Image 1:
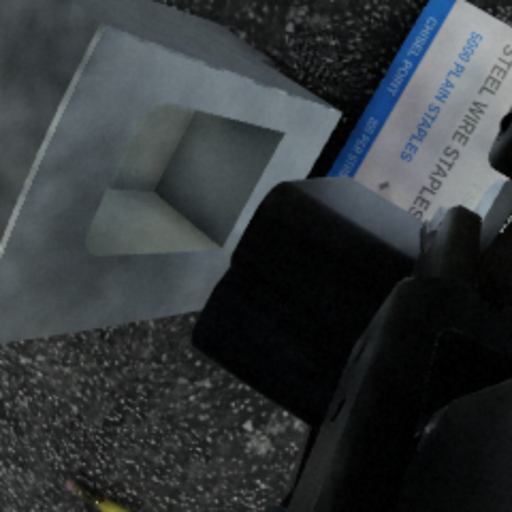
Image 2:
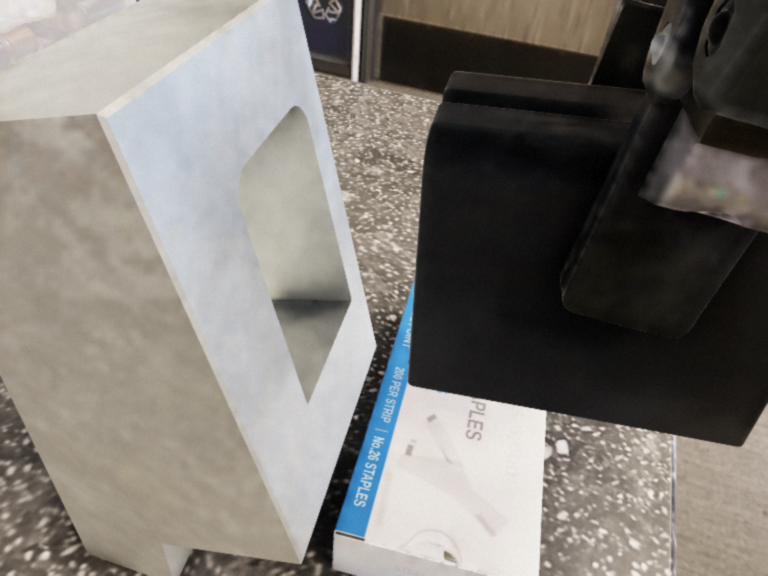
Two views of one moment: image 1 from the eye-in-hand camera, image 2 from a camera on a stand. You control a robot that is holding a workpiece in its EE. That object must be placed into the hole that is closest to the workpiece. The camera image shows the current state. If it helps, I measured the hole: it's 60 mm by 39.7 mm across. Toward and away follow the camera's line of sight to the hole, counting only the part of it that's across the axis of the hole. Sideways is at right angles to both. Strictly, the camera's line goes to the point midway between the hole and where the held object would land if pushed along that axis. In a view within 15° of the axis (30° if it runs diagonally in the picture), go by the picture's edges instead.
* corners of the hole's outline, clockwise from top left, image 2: (301, 95), (352, 300), (307, 405), (229, 179)
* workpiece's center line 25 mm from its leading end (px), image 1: (367, 310)
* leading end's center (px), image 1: (271, 249)
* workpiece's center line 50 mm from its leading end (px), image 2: (669, 261)
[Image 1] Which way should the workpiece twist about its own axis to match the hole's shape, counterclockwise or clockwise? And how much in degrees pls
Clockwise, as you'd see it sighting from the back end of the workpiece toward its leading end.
counterclockwise, 1.6 degrees
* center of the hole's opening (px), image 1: (191, 187)
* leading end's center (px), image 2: (427, 227)
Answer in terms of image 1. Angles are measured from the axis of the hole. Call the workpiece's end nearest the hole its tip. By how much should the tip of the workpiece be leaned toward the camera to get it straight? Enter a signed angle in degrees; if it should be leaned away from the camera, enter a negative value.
-9.8°
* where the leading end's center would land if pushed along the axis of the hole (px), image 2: (302, 229)
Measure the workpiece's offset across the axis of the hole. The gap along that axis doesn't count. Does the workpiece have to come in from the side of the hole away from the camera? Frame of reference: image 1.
No
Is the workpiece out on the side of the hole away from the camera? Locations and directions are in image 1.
No
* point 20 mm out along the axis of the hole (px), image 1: (249, 233)
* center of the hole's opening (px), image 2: (304, 253)
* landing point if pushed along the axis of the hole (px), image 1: (182, 179)
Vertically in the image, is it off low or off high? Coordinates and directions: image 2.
High
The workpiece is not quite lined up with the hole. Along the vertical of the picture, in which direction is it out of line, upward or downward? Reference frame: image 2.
Upward
